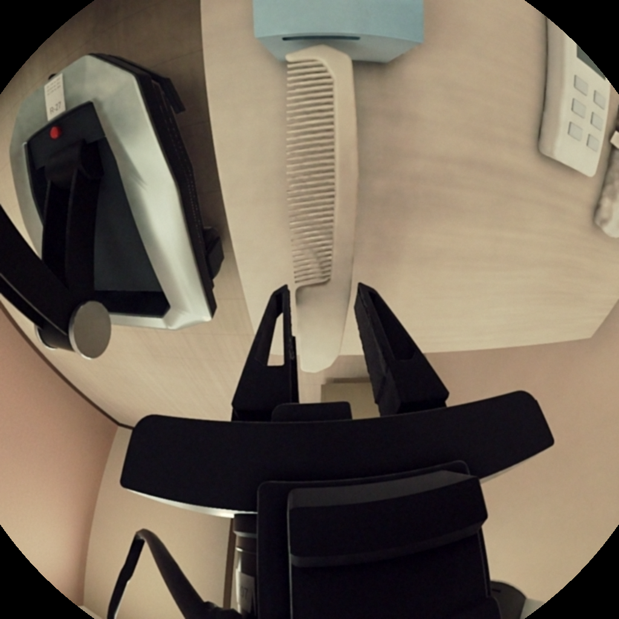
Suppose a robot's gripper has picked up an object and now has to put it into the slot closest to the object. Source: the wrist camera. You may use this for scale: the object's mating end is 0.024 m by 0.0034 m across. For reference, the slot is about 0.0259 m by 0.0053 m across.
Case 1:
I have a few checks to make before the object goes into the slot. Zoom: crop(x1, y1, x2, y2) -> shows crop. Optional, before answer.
crop(200, 0, 500, 300)
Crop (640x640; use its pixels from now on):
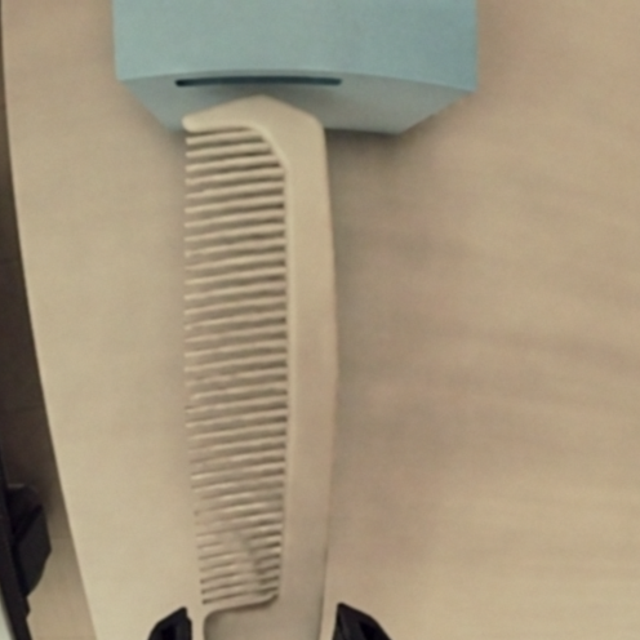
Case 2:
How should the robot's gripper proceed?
Tilt the object's tail end 5 deg further from the camera, pivoting on its leading end. Roll it 6 deg anticlockwise, as seen from its tail end. Move the object 3 mm nearer to the camera. Then slide it straight in.
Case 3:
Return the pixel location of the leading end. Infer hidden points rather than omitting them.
(258, 95)
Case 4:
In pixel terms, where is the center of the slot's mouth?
(258, 79)
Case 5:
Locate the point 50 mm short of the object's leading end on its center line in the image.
(257, 366)
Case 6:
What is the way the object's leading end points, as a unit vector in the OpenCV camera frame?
[0.00, -0.78, -0.63]
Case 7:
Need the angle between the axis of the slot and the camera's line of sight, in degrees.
74 deg
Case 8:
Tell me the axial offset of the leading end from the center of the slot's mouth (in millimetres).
2 mm
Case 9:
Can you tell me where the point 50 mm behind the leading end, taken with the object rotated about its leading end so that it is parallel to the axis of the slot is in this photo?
(264, 362)
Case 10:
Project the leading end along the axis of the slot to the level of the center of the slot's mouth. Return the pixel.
(258, 83)
